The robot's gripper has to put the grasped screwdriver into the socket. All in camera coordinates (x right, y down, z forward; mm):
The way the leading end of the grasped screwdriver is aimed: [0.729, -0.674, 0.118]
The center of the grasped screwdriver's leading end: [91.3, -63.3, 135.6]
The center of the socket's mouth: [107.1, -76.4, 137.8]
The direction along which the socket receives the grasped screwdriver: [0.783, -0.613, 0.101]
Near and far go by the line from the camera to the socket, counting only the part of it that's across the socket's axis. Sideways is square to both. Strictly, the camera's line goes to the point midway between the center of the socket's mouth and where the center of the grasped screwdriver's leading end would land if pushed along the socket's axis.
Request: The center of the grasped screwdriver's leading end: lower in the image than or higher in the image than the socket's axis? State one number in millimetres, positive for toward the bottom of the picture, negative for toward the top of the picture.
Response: 0.5

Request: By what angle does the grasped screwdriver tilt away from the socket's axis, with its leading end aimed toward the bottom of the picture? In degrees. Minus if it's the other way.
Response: -4.7

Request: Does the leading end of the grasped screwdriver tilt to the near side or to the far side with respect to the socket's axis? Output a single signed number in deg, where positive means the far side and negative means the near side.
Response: 0.8
